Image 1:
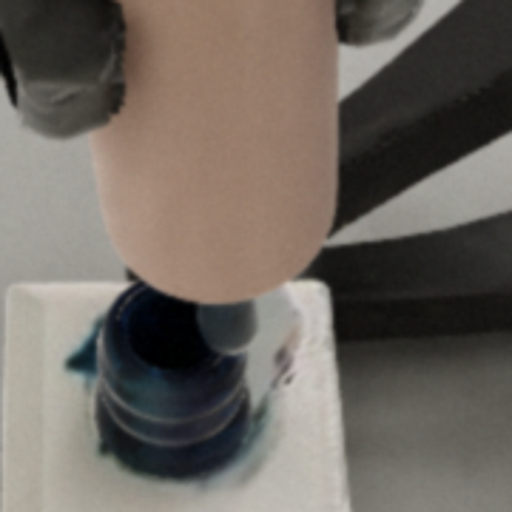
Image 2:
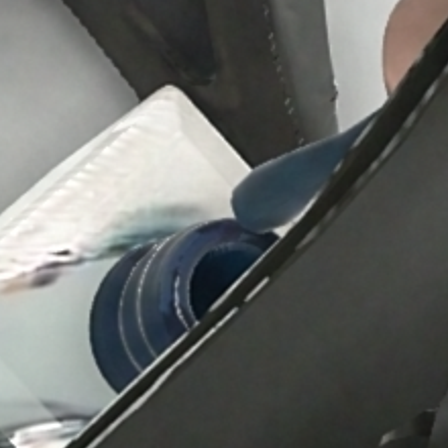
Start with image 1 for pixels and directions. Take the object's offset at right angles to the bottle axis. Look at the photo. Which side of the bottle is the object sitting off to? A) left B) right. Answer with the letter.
B
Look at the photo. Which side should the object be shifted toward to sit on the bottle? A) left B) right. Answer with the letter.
A
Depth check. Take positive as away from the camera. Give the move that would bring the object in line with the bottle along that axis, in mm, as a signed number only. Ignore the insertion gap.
+2.7
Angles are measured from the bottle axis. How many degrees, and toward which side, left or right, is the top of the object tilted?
3 degrees, left
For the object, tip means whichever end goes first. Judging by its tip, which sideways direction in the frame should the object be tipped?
Left
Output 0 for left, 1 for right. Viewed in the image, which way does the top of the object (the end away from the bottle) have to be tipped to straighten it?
1
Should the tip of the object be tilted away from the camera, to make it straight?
No
